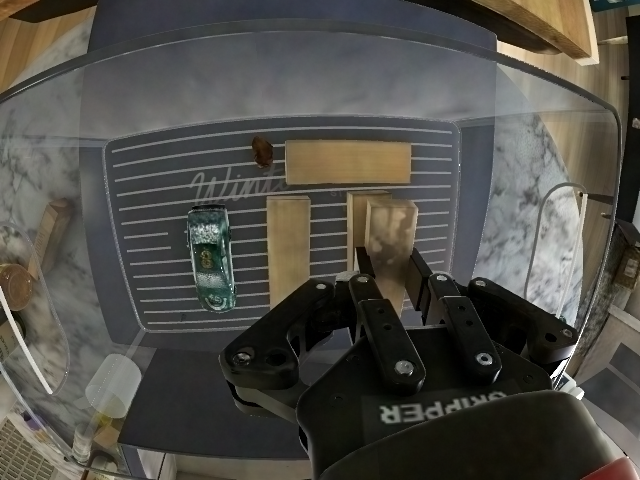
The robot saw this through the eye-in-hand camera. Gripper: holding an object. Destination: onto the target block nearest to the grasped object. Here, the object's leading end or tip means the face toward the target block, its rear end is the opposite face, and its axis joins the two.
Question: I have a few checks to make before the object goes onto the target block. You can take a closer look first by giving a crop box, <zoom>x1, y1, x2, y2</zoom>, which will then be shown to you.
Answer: <zoom>280, 160, 510, 390</zoom>
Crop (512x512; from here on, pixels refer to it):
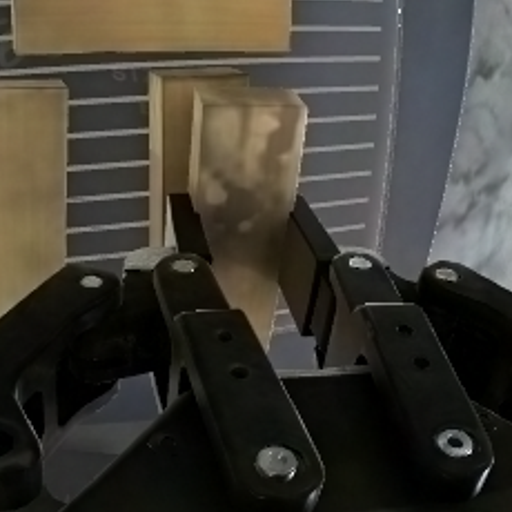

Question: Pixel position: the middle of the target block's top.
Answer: (204, 207)

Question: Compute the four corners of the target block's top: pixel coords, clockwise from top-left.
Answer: (160, 76), (251, 72), (239, 318), (159, 329)

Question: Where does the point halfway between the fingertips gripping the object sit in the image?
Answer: (231, 226)

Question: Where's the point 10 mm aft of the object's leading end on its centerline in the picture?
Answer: (237, 237)

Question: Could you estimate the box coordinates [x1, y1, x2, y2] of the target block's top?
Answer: [159, 72, 251, 329]

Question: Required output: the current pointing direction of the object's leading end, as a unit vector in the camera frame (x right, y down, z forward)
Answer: [0.02, -0.43, 0.90]

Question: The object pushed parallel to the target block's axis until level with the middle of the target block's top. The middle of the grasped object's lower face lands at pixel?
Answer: (219, 207)

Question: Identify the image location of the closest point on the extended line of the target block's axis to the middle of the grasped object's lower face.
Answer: (215, 219)

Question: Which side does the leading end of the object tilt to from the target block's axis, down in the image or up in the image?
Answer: Up

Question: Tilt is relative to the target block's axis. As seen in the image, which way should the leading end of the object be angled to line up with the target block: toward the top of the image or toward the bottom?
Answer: bottom

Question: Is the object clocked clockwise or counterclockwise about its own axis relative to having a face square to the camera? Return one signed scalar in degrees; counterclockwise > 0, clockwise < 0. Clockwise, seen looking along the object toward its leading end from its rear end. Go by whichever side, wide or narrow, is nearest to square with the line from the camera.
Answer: -23

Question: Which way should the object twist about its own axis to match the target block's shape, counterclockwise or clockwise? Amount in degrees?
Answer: Counterclockwise, 1 deg

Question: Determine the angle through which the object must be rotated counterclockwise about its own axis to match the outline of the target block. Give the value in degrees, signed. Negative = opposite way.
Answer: 1

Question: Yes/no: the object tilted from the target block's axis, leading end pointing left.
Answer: No
